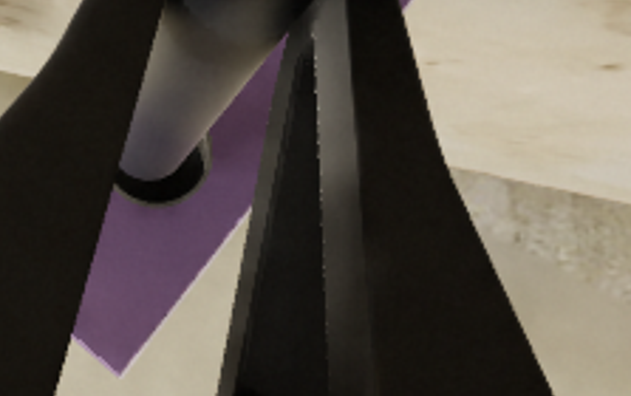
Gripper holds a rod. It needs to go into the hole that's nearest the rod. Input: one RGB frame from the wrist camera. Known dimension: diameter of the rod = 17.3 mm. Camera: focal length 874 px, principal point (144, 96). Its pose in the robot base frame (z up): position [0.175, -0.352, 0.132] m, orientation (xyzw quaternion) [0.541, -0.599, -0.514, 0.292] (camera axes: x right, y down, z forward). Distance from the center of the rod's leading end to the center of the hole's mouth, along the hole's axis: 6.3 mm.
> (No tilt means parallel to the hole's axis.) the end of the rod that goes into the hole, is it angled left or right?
left
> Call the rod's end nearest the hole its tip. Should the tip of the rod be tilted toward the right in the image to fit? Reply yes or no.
yes
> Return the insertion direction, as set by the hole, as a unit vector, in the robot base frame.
[-0.97, 0.24, 0.00]
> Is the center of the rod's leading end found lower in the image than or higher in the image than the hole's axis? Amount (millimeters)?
0.8 mm higher
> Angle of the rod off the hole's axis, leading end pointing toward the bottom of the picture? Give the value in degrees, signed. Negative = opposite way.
-3
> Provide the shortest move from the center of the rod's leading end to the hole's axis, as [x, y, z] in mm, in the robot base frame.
[-0.5, -1.9, 0.4]
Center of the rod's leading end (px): (148, 140)
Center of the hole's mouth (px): (156, 151)
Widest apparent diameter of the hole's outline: 104 px
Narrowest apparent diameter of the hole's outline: 100 px
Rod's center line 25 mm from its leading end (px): (162, 113)
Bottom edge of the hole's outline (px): (156, 203)
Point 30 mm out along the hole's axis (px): (157, 112)
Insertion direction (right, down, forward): [0.01, 0.31, 0.95]
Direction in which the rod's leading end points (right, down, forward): [-0.11, 0.26, 0.96]
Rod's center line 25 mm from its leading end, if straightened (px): (147, 106)
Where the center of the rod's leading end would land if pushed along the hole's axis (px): (148, 148)
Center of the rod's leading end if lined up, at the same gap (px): (156, 144)
